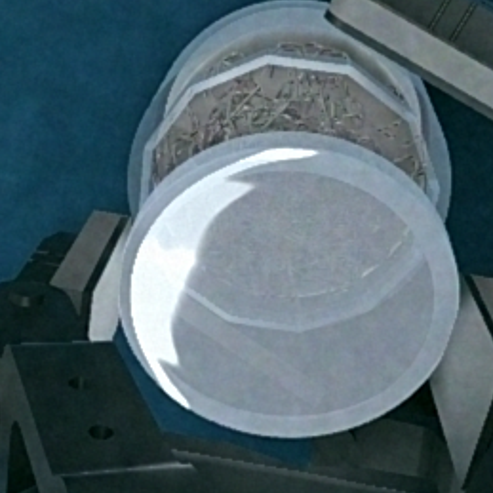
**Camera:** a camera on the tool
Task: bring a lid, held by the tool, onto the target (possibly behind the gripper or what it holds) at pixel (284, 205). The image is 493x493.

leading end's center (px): (284, 287)
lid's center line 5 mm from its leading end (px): (283, 301)
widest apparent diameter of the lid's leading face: 330 px
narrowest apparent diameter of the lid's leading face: 283 px
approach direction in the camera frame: [0.13, -0.50, 0.86]
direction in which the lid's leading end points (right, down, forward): [0.13, -0.52, 0.84]
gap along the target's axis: 4 mm
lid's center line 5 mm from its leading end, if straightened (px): (283, 300)
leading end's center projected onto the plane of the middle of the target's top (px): (285, 277)
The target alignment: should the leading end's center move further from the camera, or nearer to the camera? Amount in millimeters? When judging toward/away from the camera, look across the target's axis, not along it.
nearer, 15 mm
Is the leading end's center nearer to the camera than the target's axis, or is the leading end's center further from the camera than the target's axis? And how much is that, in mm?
further, 15 mm
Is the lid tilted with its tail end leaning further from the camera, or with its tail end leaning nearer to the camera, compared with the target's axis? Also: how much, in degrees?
further, 1 degree
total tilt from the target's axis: 1 degree
